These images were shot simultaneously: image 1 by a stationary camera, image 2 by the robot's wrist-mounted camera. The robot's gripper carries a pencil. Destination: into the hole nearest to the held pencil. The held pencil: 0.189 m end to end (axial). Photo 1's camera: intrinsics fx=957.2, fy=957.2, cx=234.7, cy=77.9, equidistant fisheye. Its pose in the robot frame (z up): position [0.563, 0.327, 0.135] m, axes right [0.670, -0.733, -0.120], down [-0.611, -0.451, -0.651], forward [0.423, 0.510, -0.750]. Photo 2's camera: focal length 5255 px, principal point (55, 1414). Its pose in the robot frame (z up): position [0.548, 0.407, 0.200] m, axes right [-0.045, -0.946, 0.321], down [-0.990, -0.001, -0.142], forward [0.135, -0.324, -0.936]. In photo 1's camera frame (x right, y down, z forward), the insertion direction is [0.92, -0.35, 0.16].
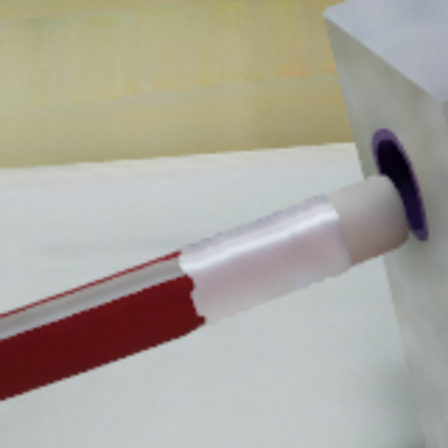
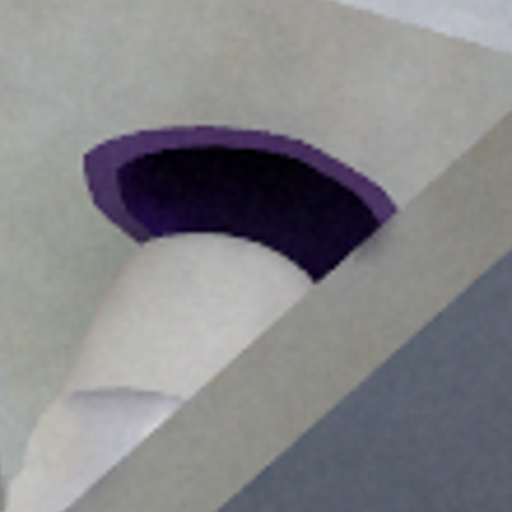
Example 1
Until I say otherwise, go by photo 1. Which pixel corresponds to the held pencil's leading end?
(395, 205)
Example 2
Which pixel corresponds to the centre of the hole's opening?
(399, 181)
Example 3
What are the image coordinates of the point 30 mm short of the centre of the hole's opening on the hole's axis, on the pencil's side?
(63, 316)
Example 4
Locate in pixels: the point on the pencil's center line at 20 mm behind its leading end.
(177, 289)
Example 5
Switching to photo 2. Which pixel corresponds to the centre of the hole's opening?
(265, 230)
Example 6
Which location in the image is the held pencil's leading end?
(240, 287)
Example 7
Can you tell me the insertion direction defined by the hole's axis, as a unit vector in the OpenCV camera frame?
[0.37, -0.89, 0.26]
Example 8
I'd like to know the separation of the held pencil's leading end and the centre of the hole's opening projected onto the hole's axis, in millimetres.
0.6
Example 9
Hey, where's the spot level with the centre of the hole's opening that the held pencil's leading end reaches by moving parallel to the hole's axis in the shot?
(247, 270)
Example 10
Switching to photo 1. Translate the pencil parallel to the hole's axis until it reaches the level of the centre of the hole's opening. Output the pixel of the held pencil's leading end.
(401, 202)
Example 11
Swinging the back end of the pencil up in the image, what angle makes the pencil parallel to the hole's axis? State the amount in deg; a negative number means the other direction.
-1.2
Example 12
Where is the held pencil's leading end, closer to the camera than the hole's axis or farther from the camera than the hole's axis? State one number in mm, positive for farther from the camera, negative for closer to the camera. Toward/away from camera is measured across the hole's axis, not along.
+2.0
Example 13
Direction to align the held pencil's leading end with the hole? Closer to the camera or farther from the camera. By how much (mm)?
2.0 mm closer
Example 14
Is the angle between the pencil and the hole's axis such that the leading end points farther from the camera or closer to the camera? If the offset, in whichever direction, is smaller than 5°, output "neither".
neither
